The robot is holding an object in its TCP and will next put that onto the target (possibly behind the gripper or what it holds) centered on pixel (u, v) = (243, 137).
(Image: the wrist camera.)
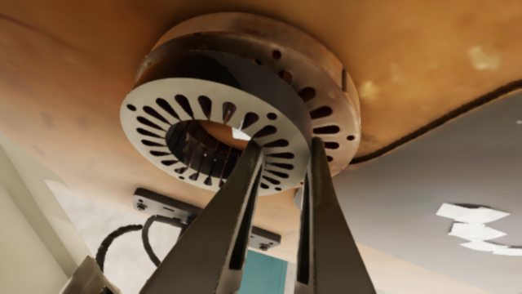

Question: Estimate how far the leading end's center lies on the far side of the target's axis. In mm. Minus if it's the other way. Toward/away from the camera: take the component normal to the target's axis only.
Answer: -17
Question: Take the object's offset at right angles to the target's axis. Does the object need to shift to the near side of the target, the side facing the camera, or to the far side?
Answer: far
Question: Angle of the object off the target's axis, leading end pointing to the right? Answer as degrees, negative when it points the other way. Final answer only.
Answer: -1.3
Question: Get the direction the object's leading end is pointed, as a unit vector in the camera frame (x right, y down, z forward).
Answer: [0.18, -0.80, 0.57]
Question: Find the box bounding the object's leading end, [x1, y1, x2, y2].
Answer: [138, 48, 312, 171]
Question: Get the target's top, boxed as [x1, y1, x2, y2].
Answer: [133, 31, 360, 189]
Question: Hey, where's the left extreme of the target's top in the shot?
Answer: [134, 100]
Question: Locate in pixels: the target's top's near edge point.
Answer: [280, 43]
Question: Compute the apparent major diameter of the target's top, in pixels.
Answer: 235 px
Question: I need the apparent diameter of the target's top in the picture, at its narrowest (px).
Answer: 147 px
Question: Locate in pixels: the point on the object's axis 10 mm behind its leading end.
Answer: [220, 142]
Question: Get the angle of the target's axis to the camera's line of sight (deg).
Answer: 54.0°
